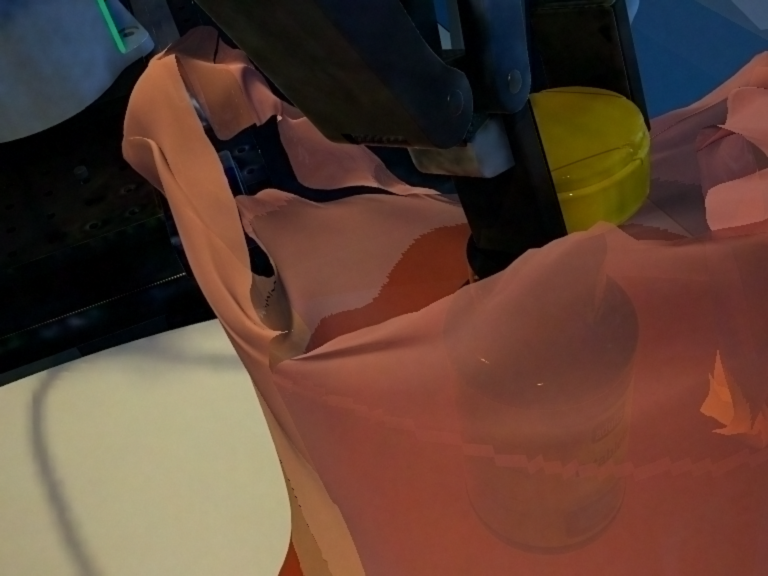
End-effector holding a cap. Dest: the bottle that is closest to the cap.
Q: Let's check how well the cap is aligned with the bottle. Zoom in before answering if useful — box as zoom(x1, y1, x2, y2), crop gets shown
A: zoom(440, 80, 740, 380)
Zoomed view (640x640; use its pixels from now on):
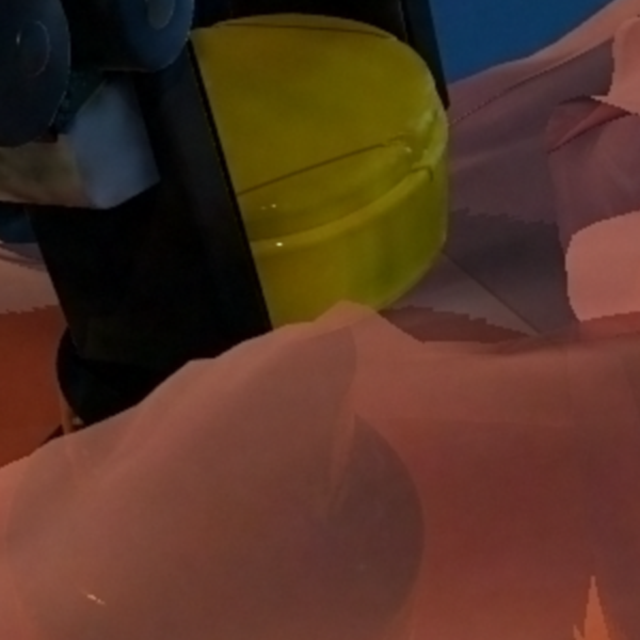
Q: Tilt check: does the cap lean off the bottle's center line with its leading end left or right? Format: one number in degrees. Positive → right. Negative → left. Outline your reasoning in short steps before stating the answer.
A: Leading end at [264, 233]
10 mm back along its center line: [254, 159]
If it were straight, that would be at [264, 161]
The difference has a component of 10.2 px left
At about 9.36 px/mm, that's 10.2 / 9.36 = 1.1 mm
Its upper end leans asin(1.1 / 10) = 6° that way, so its leading end points right
Answer: +6
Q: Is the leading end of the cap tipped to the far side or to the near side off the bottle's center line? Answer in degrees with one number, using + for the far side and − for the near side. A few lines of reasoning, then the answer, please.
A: If it were straight, the cap would be seen about 50° from end-on
It's seen about 54° from end-on
Its upper end leans 54 - 50 = 4° to the far side, so its leading end points to the near side
Answer: -4
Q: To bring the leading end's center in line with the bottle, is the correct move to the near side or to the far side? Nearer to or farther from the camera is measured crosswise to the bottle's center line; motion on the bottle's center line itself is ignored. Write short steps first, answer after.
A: Leading end at [264, 233], bottle at [204, 355]
Gap along the axis ≈ 4.7 mm
Pushed straight on, it lands at [264, 264]
Its miss has a component of 88.5 px to the far side
Scale that way ≈ 5.97 px/mm
Offset = 88.5 / 5.97 = 14.8 mm
Answer: Near side
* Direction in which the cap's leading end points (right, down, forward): [0.25, 0.73, 0.63]
